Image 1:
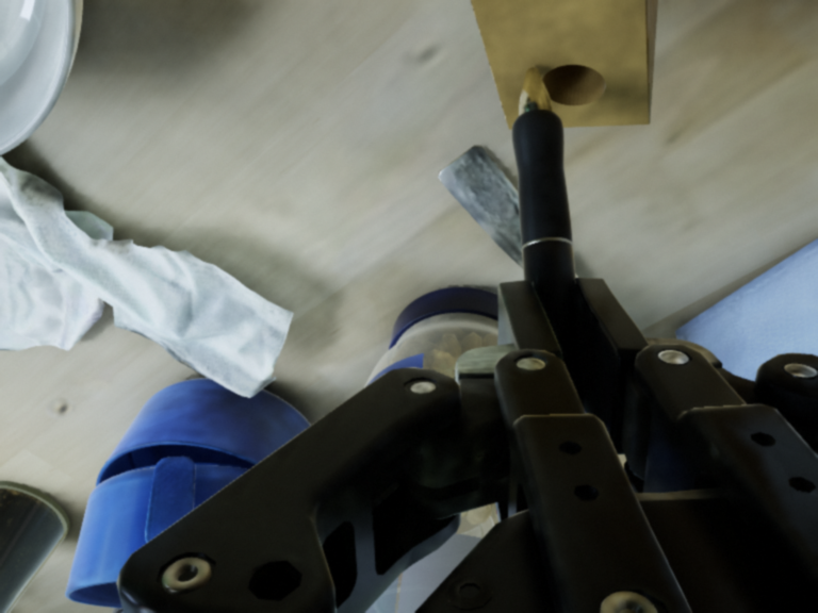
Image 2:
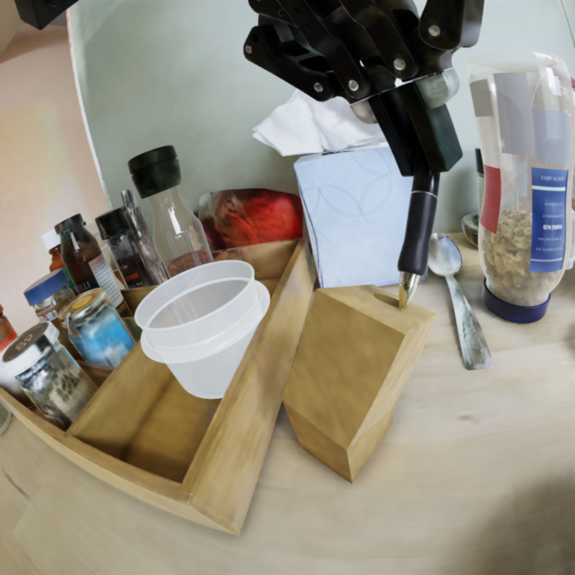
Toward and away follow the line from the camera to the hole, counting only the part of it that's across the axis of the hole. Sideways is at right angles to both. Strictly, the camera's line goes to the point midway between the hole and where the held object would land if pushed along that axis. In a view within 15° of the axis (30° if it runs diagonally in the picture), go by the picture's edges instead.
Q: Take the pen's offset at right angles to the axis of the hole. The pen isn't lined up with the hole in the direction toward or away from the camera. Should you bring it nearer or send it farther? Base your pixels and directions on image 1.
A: Farther

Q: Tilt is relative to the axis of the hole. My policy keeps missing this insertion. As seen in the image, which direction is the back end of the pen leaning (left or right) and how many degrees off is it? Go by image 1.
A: Right, 11 degrees

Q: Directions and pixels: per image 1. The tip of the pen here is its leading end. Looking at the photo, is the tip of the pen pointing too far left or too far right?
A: It's pointing too far left.

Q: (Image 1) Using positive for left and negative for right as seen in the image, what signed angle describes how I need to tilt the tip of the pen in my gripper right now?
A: -11°

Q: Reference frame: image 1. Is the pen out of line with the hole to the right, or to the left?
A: left

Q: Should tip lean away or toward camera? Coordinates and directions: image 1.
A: away

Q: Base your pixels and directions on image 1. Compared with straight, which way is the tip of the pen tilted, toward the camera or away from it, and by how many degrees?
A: Toward the camera, 5°

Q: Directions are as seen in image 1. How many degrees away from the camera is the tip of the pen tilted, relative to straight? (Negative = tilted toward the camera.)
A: -5°
